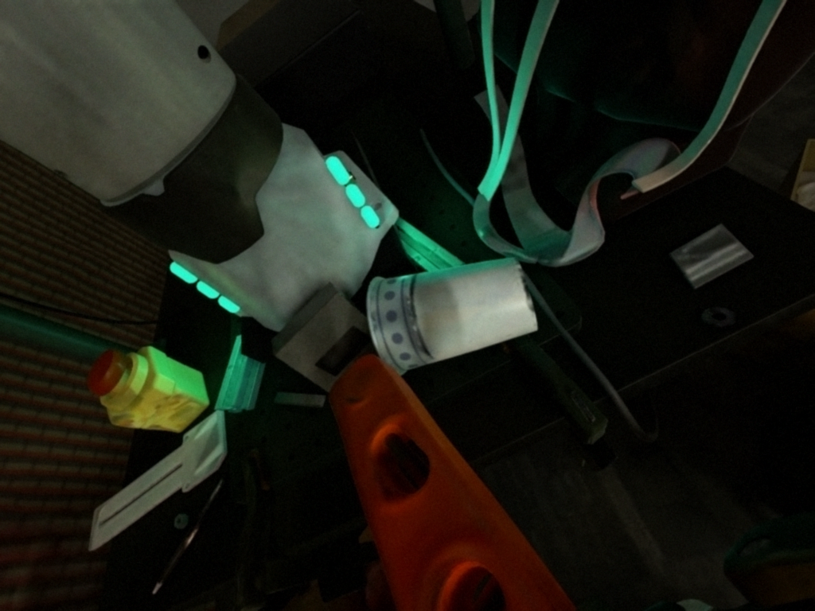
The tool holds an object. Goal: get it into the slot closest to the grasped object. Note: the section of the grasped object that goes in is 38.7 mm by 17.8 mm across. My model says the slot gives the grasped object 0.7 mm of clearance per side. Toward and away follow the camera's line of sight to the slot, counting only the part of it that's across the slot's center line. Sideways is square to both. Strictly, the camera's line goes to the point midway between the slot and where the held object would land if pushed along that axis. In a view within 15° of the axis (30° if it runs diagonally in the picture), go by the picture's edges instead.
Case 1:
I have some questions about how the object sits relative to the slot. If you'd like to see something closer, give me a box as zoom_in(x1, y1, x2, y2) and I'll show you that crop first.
zoom_in(210, 271, 550, 611)
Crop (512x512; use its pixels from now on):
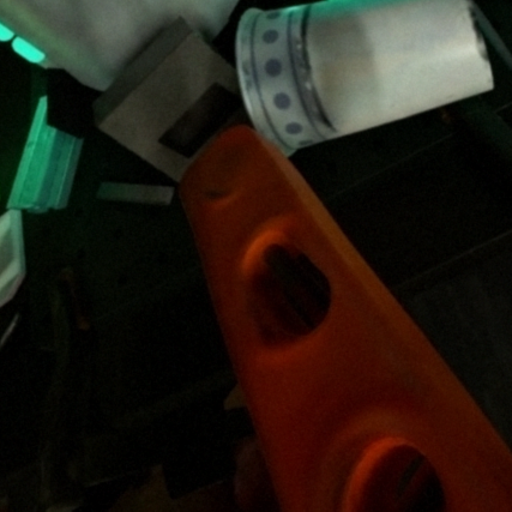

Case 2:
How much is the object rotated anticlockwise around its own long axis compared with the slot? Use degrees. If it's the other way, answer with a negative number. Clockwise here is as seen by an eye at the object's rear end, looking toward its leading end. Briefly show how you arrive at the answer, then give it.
Across its leading end, its midline runs from (199, 179) to (245, 134)
Matched to the slot, that would run from (199, 179) to (245, 133)
So it's rolled about 2° clockwise
Answer: -2

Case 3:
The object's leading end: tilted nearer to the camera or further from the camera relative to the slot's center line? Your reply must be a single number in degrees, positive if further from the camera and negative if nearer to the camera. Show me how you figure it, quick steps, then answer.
If it were straight, the object would be seen about 34° from end-on
It's seen about 36° from end-on
Its rear end leans 36 - 34 = 2° further from the camera, so its leading end points nearer to the camera
Answer: -2

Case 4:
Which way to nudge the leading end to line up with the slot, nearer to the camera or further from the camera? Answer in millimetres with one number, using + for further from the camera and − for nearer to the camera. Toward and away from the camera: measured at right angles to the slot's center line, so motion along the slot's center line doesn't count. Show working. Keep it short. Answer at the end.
Leading end at (222, 156), slot at (201, 120)
Gap along the axis ≈ 34.9 mm
Pushed straight in, it lands at (202, 119)
Its miss has a component of 1.0 px nearer to the camera
Scale that way ≈ 1.86 px/mm
Offset = 1.0 / 1.86 = 0.5 mm
Answer: 0.5

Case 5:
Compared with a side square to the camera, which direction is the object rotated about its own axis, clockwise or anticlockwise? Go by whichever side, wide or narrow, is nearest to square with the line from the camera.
anticlockwise
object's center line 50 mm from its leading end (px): (264, 236)
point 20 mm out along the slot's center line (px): (212, 140)
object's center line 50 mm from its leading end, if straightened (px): (265, 233)
